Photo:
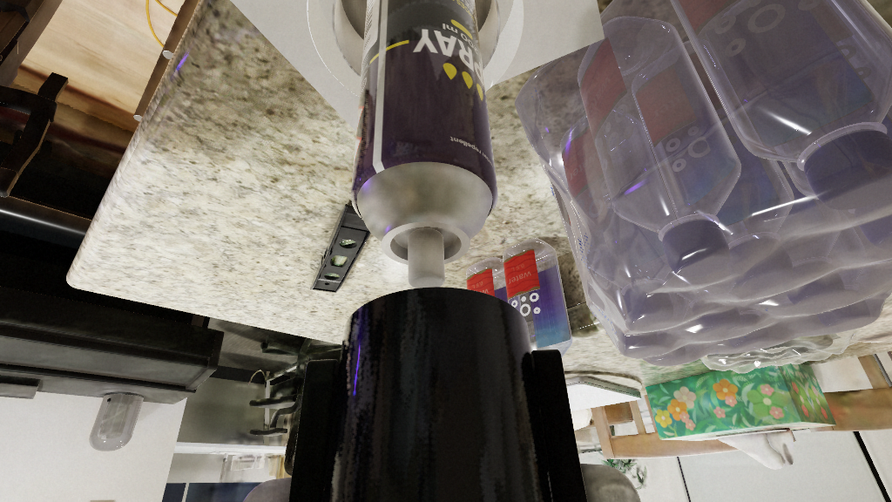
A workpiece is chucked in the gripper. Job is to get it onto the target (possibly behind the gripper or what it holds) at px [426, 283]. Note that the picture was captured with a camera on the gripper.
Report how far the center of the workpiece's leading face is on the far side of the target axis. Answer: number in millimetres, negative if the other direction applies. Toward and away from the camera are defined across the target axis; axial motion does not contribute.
-6.4
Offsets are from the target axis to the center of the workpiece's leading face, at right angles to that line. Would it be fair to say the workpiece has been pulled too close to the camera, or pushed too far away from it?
pulled
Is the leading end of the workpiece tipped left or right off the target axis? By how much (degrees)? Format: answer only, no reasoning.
1° right
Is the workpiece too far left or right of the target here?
right
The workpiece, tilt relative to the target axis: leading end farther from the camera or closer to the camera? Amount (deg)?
10° farther
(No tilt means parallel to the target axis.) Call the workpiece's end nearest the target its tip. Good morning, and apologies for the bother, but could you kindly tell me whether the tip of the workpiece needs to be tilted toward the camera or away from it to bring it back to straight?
Toward
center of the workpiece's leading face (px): [436, 338]
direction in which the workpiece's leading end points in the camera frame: [-0.02, -0.78, 0.63]
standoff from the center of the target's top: 20.2 mm
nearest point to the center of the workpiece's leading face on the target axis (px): [427, 345]
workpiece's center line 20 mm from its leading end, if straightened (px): [438, 411]
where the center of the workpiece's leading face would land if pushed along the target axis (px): [434, 274]
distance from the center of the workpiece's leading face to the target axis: 6.9 mm
